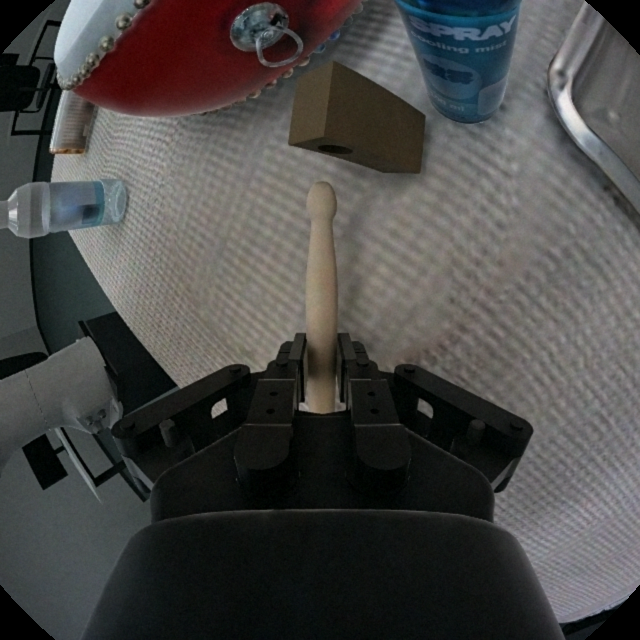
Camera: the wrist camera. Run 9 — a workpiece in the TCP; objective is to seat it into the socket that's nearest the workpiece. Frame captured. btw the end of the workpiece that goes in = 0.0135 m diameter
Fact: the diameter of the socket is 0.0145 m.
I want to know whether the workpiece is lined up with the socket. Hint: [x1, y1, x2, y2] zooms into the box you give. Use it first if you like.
[240, 100, 430, 290]
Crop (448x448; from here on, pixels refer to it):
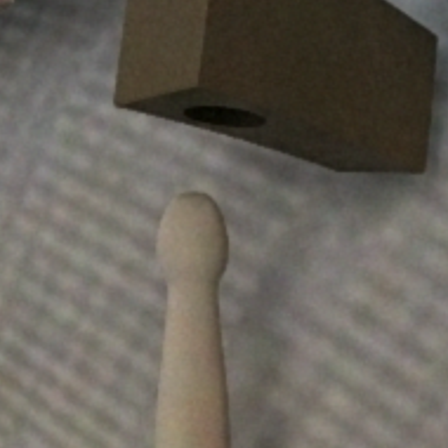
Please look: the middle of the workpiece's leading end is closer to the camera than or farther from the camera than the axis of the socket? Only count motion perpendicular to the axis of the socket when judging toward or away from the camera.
Farther
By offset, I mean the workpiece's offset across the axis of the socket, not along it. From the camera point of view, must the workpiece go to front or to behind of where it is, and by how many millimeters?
To front, 8.2 mm
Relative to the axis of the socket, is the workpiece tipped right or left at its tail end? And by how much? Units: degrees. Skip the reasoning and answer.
6.5 degrees right
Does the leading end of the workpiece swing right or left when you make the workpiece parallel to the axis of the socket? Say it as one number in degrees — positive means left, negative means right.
-6.5
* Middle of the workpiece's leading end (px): [192, 191]
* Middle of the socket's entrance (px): [224, 117]
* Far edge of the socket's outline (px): [222, 125]
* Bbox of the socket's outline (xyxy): [182, 106, 266, 127]
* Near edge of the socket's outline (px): [226, 107]
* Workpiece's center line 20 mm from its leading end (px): [193, 296]
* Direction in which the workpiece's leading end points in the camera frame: [0.00, -0.92, -0.39]
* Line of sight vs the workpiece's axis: 85.3 degrees
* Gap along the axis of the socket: 13.3 mm
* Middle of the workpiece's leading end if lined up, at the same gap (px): [216, 188]
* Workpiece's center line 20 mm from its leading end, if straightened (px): [181, 295]
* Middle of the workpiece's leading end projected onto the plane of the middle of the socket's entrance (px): [200, 124]
